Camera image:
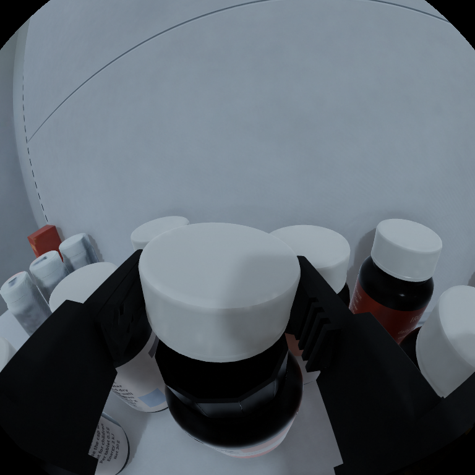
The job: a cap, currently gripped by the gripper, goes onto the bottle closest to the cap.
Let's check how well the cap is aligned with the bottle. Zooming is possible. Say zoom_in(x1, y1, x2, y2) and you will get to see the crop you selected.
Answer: zoom_in(120, 140, 410, 430)
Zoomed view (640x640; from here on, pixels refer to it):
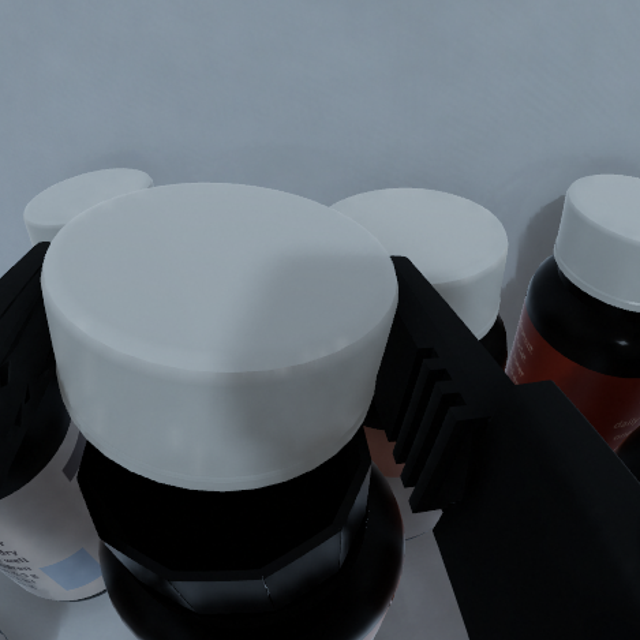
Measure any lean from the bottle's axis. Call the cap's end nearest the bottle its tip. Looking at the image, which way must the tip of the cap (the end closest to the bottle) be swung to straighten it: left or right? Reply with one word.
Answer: right
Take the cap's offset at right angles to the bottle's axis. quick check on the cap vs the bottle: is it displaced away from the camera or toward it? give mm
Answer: away from the camera, 13 mm
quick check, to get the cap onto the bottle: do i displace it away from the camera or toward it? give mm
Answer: toward the camera, 13 mm
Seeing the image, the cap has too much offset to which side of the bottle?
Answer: The right
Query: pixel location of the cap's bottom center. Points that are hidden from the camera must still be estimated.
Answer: [216, 355]
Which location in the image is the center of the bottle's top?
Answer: [218, 447]
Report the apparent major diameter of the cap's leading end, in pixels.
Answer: 314 px
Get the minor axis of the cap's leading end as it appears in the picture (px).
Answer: 218 px
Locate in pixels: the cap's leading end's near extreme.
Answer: [255, 488]
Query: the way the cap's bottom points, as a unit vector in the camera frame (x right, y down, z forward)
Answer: [-0.08, 0.90, 0.42]
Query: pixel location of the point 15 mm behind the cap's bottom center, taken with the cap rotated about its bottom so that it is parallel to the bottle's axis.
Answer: [198, 274]
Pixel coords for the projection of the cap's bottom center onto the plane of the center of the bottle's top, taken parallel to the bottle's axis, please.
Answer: [223, 382]
